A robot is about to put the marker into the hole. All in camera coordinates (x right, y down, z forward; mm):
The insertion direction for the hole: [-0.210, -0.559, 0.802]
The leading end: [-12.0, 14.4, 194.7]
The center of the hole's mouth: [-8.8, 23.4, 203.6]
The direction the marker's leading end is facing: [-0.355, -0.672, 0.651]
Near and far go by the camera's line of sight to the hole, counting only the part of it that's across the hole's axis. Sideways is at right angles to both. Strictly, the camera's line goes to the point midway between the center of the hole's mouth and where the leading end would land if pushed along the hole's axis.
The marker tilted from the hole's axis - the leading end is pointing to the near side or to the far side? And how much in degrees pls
12° to the near side
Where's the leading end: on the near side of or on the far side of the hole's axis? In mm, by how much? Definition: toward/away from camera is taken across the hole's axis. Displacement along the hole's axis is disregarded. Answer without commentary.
12.9 mm to the near side
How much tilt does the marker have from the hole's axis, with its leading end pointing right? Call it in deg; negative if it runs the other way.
-7
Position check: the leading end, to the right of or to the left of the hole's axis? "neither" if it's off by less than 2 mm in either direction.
neither
